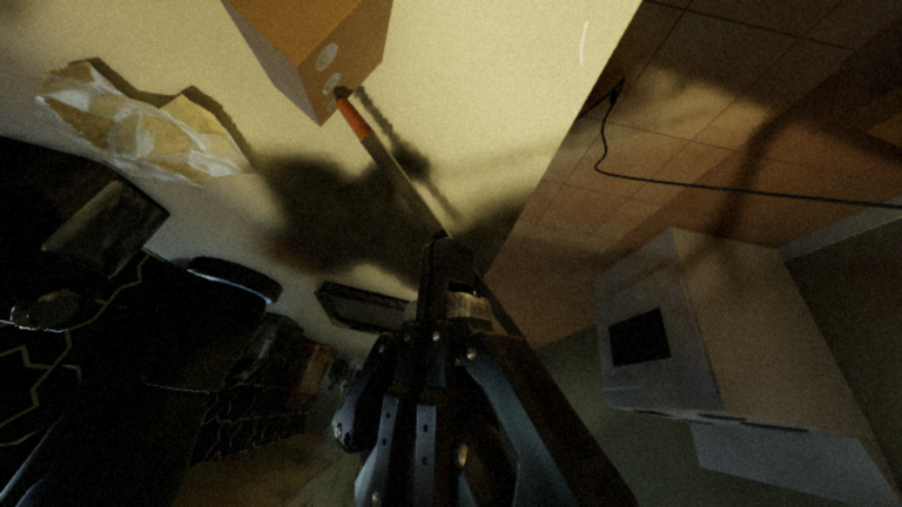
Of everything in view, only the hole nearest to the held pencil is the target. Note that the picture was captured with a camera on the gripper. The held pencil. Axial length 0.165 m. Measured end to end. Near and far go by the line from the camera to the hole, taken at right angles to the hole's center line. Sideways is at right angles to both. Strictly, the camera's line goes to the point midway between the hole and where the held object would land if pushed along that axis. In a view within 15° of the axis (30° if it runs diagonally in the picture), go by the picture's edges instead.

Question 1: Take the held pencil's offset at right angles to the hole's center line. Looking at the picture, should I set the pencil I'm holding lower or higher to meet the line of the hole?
higher
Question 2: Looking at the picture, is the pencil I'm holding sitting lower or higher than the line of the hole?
lower
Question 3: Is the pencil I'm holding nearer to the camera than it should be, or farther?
It's nearer than it should be.
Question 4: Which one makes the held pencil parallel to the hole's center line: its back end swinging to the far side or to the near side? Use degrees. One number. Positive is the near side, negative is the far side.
1
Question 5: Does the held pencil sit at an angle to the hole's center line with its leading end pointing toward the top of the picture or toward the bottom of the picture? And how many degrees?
11° up
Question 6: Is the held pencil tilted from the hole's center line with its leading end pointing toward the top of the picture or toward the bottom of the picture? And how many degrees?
11° up
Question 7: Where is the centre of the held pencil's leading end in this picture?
(335,93)
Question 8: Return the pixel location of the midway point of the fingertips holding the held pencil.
(449,246)
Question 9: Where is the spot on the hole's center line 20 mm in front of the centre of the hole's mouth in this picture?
(372,124)
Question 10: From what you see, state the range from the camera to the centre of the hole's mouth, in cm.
13.2 cm
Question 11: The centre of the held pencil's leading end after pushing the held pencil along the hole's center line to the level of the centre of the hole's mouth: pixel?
(327,86)
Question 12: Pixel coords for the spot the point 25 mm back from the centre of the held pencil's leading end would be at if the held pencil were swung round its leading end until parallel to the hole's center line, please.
(386,142)
